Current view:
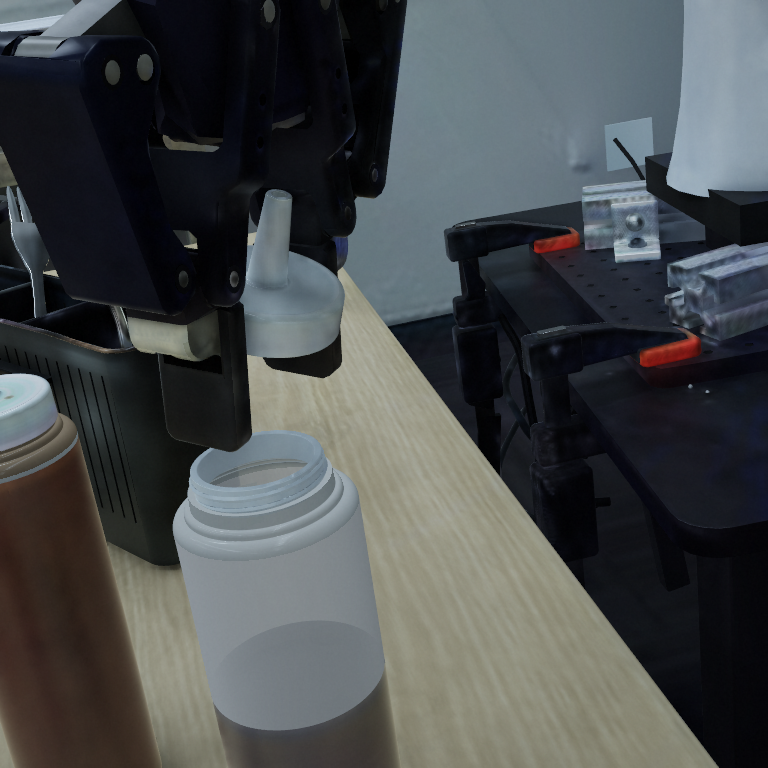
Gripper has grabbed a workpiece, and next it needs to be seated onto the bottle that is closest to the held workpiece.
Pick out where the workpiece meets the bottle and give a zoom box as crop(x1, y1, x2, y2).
crop(160, 90, 590, 520)
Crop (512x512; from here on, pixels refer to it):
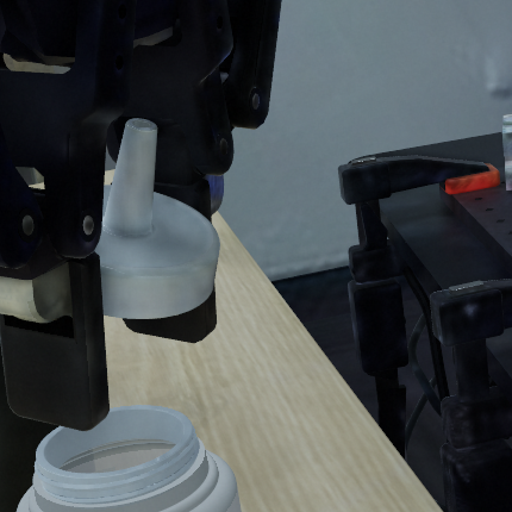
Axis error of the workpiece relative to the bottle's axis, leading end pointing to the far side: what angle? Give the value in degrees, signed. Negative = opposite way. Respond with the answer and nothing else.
12
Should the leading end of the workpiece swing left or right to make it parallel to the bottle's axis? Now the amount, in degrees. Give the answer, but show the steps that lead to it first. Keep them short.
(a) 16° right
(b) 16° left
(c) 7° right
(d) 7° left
Leading end at (120, 270)
30 mm back along its center line: (140, 140)
If it were straight, that would be at (94, 131)
The difference has a component of 42.1 px right
At about 4.97 px/mm, that's 42.1 / 4.97 = 8.5 mm
Its upper end leans asin(8.5 / 30) = 16° that way, so its leading end points left
Final answer: a
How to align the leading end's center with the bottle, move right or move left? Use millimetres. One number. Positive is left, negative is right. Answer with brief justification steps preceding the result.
Leading end at (120, 270), bottle at (114, 439)
Gap along the axis ≈ 33.5 mm
Pushed straight on, it lands at (146, 412)
Its miss has a component of 37.1 px right
Scale that way ≈ 4.64 px/mm
Offset = 37.1 / 4.64 = 8.0 mm
Final answer: 8.0
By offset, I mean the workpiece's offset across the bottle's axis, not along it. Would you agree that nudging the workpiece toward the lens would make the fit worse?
No
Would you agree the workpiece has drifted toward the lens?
No
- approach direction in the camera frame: [0.13, 0.92, 0.38]
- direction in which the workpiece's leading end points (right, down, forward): [-0.19, 0.84, 0.51]
